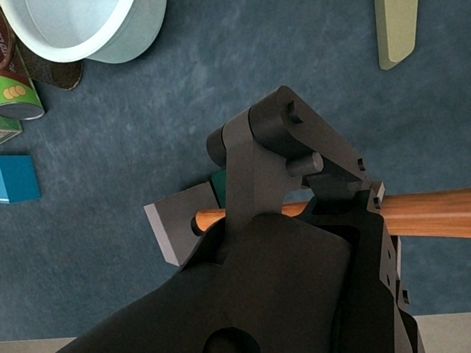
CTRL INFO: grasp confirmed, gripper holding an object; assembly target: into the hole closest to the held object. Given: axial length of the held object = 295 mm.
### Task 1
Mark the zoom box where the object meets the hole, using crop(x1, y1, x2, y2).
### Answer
crop(150, 180, 250, 280)
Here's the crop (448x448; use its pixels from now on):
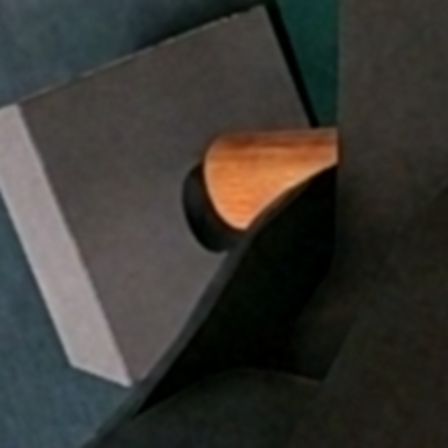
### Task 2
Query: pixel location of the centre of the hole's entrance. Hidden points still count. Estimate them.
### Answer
[214, 206]
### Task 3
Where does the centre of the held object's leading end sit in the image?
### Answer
[234, 180]
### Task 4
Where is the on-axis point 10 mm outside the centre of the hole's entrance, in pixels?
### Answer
[230, 206]
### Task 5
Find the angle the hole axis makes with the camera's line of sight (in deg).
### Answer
30 degrees
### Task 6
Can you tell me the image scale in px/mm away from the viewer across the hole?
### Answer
2.8
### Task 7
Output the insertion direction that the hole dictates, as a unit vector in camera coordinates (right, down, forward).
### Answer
[-0.66, 0.21, 0.72]
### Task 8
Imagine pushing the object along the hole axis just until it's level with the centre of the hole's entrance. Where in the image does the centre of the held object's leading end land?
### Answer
[203, 182]
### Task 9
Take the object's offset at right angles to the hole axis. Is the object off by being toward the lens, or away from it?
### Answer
Toward the lens, 4.3 mm.
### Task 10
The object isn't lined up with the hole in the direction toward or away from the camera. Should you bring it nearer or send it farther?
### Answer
Farther
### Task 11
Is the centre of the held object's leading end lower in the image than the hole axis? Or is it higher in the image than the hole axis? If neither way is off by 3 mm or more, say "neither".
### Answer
higher
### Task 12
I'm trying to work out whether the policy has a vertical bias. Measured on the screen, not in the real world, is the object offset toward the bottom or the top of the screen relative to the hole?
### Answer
Top
